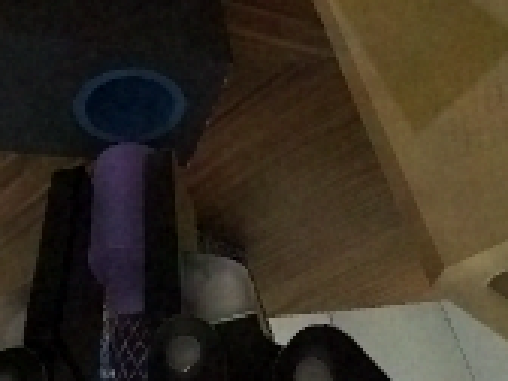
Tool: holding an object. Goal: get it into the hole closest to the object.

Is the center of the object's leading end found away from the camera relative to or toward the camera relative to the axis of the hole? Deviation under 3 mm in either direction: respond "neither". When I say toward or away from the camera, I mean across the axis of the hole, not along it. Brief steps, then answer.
Leading end at (129, 164), hole at (129, 107)
Gap along the axis ≈ 8.6 mm
Pushed straight in, it lands at (129, 135)
Its miss has a component of 27.4 px away from the camera
Scale that way ≈ 2.58 px/mm
Offset = 27.4 / 2.58 = 10.6 mm
So: away
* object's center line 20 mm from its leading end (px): (129, 242)
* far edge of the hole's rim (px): (130, 136)
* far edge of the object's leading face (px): (130, 185)
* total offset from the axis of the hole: 10.6 mm
